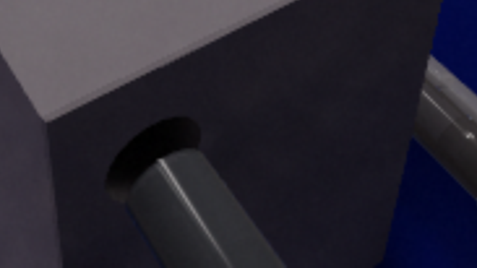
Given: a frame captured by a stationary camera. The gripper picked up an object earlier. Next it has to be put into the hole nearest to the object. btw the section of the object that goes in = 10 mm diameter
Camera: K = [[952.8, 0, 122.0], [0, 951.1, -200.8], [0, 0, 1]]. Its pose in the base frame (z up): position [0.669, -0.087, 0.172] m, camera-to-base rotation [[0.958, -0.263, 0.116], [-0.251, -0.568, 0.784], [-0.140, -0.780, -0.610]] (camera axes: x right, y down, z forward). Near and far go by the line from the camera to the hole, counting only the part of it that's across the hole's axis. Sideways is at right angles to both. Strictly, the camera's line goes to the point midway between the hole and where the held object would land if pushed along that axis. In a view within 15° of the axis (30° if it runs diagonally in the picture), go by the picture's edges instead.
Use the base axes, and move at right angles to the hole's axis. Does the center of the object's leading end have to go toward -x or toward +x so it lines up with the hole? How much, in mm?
-x, 0.1 mm
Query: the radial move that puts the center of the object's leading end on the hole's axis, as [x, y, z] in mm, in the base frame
[-0.1, 0.0, 2.5]
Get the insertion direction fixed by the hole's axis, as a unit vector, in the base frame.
[-0.27, 0.96, 0.00]
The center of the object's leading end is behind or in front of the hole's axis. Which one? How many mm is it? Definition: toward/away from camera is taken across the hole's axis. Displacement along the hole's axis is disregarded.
Behind, 2.5 mm
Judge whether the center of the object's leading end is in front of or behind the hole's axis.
Behind
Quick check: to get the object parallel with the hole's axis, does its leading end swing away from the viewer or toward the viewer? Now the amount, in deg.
Away, 0.8°
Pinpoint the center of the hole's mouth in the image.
(154, 159)
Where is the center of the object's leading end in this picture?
(165, 183)
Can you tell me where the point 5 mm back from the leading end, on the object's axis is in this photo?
(192, 222)
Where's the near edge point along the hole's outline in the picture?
(136, 134)
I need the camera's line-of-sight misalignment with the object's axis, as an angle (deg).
62.8°
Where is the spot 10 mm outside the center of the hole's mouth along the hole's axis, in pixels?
(208, 236)
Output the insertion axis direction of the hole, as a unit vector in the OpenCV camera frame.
[-0.50, -0.47, 0.72]
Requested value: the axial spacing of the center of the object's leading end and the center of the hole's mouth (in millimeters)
1.6 mm
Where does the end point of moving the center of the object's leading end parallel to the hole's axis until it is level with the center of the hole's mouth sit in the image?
(157, 172)
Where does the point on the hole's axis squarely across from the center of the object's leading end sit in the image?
(162, 171)
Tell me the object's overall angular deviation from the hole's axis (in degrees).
1.2°
